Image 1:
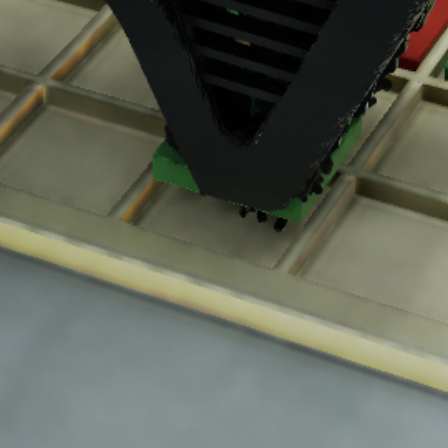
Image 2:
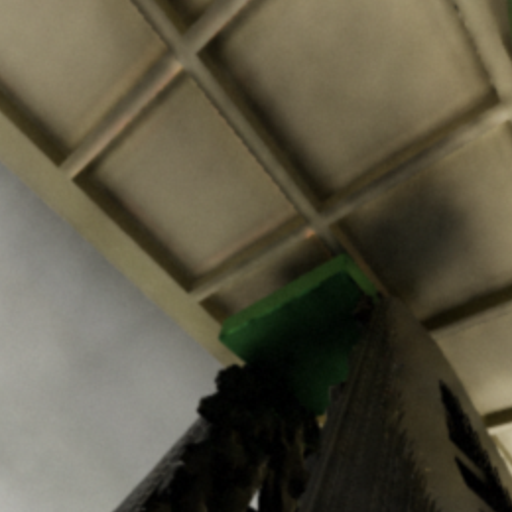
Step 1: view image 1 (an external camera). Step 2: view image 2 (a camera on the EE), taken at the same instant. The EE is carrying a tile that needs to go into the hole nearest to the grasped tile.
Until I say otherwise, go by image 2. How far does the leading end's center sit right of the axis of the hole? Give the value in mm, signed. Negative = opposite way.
5.4
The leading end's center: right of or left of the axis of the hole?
right
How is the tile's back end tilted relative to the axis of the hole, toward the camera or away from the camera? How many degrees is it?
away, 0.9°
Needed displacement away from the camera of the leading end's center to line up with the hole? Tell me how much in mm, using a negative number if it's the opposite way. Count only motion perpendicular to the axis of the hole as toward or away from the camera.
2.2
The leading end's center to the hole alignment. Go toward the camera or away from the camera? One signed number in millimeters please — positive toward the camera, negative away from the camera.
-2.2
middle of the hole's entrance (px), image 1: (231, 196)
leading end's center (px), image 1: (257, 156)
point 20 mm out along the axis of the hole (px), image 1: (232, 94)
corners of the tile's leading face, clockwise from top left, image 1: (219, 94), (362, 135), (300, 224), (150, 178)
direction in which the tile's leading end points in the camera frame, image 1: [0.00, 0.73, 0.68]
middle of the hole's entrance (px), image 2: (297, 322)
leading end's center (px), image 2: (326, 337)
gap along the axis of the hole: 4.9 mm
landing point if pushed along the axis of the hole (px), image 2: (328, 318)
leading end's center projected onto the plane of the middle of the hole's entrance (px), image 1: (257, 181)
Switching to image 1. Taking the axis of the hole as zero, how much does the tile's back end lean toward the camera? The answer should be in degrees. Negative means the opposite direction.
0.3
